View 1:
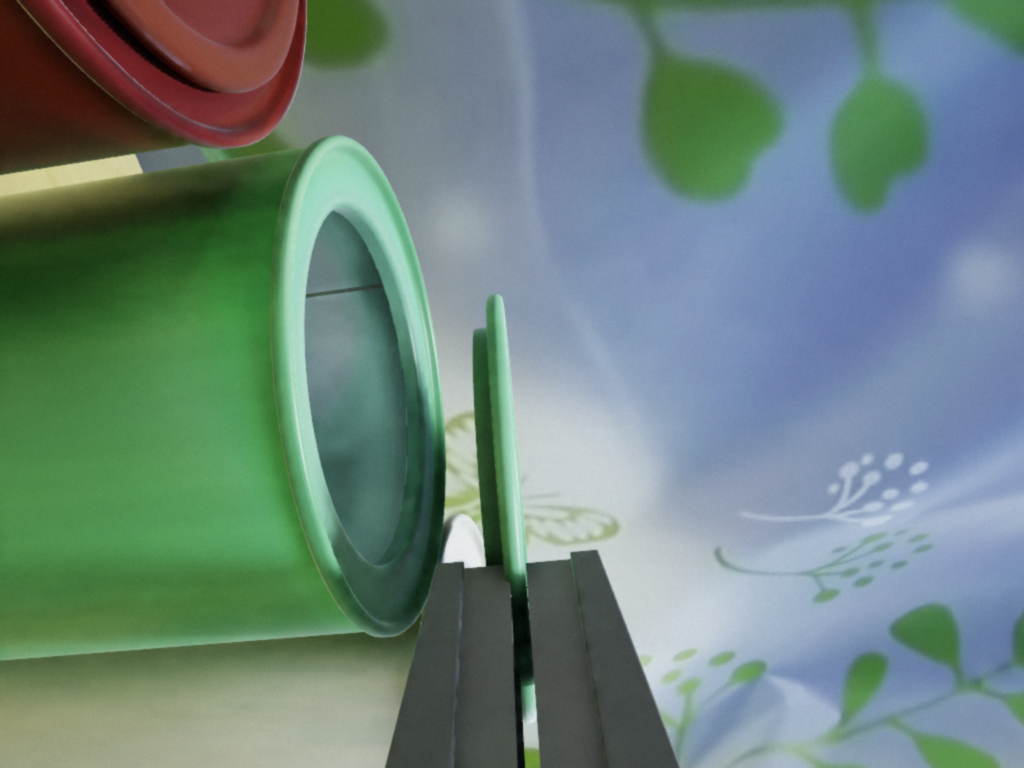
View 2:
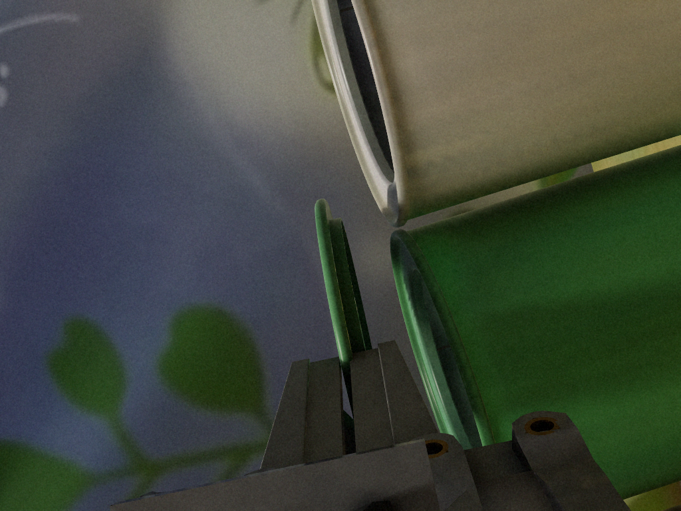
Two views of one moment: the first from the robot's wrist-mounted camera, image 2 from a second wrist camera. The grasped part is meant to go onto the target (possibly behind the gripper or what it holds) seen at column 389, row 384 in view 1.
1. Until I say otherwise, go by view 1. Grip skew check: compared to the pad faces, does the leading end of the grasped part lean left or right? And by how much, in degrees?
90 degrees left
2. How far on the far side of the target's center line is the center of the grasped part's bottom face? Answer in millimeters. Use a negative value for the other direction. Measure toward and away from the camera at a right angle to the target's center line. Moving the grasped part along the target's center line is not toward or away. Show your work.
View 1: leading end at (490, 502), target at (389, 384)
View 2: leading end at (366, 337), target at (439, 383)
Let g be the gap along the axis, d the offset away from view 1's camera, and s the offset downward in view 1
s ≈ 27.3 mm
In view 1 it looks 18.4 mm out along the axis: 0.96 g + 0.28 d - 0.02 s = 18.4
In view 2 it looks -19.7 mm across the axis (down is positive): -0.78 d - 0.62 s = -19.7
Solving: g = 18.7 mm, d = 3.6 mm
Answer: 3.6
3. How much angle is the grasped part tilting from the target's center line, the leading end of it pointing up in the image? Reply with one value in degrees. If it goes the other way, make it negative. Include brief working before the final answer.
Leading end at (490, 502)
10 mm back along its center line: (537, 498)
If it were straight, that would be at (536, 497)
The difference has a component of 0.7 px down in the image
At about 4.72 px/mm, that's 0.7 / 4.72 = 0.1 mm
Its tail end leans asin(0.1 / 10) = 1° that way, so its leading end points up in the image
Answer: 1
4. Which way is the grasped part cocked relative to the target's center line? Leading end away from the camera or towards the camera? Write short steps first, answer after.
If it were straight, the grasped part would be seen about 80° from end-on
It's seen about 87° from end-on
Its tail end leans 87 - 80 = 7° away from the camera, so its leading end points towards the camera
Answer: Towards
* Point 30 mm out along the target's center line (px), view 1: (527, 368)
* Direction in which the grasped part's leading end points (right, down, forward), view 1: [-1.00, 0.09, 0.01]
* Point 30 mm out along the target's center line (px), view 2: (351, 411)
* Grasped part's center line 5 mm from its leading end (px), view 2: (350, 340)
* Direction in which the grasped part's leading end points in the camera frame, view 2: [0.98, -0.21, -0.04]
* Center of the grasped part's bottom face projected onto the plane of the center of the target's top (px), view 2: (425, 318)
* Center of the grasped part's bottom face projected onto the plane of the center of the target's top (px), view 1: (405, 509)
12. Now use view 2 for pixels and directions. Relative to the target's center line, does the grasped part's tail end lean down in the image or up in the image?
Up
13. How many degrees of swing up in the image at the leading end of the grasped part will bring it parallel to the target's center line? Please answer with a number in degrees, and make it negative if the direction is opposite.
6
